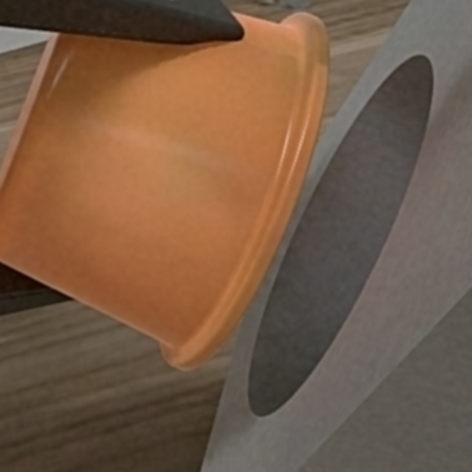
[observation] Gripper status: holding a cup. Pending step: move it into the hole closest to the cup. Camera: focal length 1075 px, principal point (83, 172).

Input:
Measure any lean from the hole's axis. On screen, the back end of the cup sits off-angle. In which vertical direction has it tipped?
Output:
Down
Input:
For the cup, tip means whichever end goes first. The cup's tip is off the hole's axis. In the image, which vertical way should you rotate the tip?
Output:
Down
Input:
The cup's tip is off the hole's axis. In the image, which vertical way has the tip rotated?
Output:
Up
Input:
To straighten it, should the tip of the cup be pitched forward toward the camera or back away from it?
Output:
The tip should be pitched forward toward the camera.
